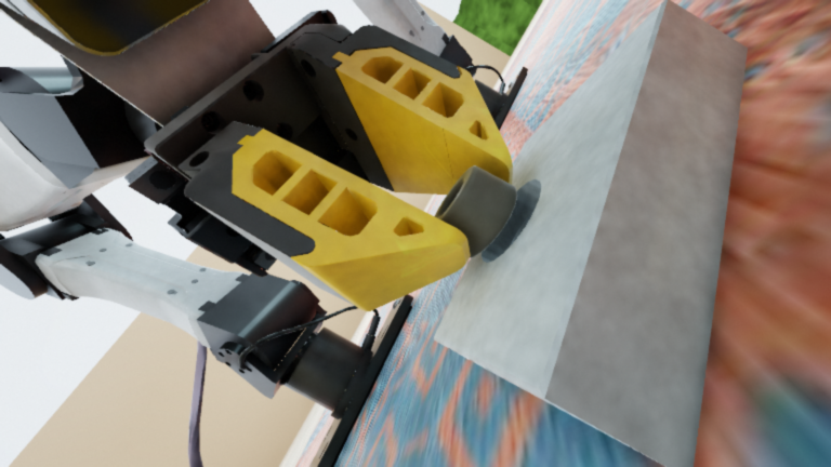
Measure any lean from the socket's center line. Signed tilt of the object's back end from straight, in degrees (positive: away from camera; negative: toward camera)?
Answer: -4°
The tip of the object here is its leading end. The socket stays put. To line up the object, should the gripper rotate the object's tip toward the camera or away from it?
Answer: Rotate the tip 4° toward the camera.
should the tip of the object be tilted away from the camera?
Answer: no
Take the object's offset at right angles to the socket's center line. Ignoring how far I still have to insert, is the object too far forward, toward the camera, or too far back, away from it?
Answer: It's too far back.
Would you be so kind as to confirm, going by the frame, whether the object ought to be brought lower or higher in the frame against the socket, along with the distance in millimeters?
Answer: Higher, 3.4 mm
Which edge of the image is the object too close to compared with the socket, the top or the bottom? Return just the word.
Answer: bottom
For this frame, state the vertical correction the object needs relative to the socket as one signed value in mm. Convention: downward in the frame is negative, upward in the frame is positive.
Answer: +3.4 mm
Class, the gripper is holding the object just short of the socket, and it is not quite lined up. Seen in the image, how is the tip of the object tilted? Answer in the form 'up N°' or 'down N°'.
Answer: down 4°
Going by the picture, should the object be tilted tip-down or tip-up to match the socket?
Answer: tip-up
